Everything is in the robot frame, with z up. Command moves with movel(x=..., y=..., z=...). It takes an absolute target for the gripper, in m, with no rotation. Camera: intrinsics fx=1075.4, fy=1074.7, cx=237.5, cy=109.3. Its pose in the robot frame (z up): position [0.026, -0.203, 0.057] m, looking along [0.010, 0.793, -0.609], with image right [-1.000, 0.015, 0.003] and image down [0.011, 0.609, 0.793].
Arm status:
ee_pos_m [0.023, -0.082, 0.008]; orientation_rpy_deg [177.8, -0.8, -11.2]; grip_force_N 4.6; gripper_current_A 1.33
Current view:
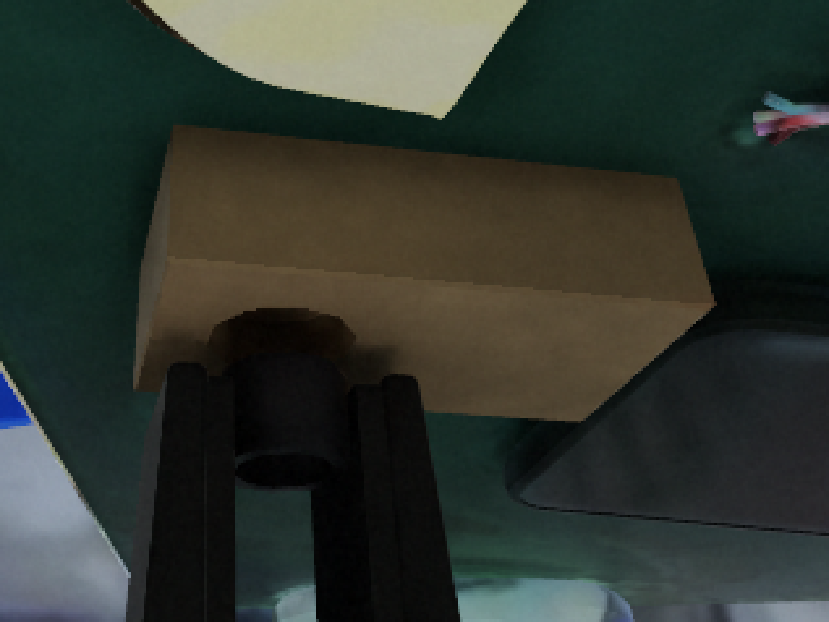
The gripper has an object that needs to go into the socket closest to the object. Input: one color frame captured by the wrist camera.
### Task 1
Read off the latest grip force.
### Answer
4.6 N
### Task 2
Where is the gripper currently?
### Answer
[0.023, -0.082, 0.008]
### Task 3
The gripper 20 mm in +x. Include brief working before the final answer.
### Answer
Now at [0.023, -0.082, 0.008]
Move by [0.020, 0.000, 0.000]
x: 0.023 + 0.020 = 0.043
y: -0.082 + 0.000 = -0.082
z: 0.008 + 0.000 = 0.008
Answer: movel(x=0.043, y=-0.082, z=0.008)
